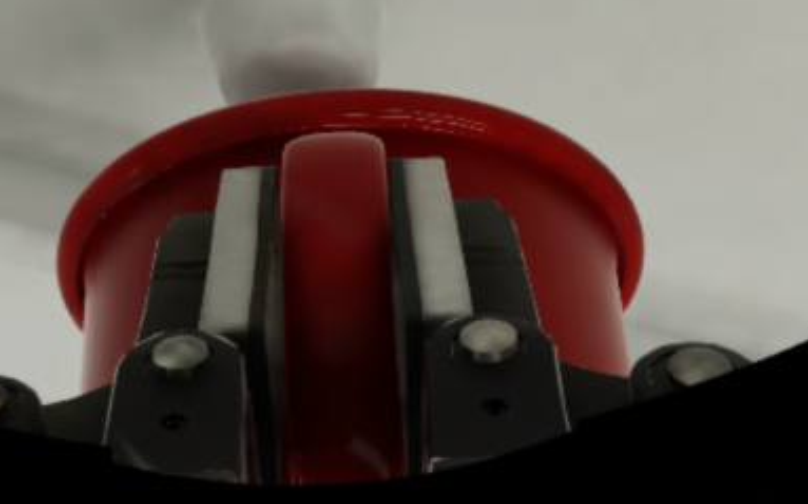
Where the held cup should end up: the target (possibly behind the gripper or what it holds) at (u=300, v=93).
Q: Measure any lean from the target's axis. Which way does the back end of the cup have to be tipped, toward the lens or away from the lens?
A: Toward the lens
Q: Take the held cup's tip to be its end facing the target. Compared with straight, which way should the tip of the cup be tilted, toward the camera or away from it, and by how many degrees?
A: Away from the camera, 6°
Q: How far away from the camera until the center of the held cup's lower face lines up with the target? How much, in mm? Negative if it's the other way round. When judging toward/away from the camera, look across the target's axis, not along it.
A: -3.7
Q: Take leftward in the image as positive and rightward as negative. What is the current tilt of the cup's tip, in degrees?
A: -4°
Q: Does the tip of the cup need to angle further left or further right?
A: Further left
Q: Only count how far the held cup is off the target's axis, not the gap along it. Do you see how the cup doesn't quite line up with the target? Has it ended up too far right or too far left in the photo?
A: It's ended up too far right.
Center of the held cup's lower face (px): [347, 260]
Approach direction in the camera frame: [-0.07, -0.70, 0.71]
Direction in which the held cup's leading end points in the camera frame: [-0.01, -0.78, 0.63]
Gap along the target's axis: 35.1 mm
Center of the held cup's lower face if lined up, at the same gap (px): [317, 248]
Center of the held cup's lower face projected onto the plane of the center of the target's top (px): [328, 105]
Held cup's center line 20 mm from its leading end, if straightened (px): [360, 362]
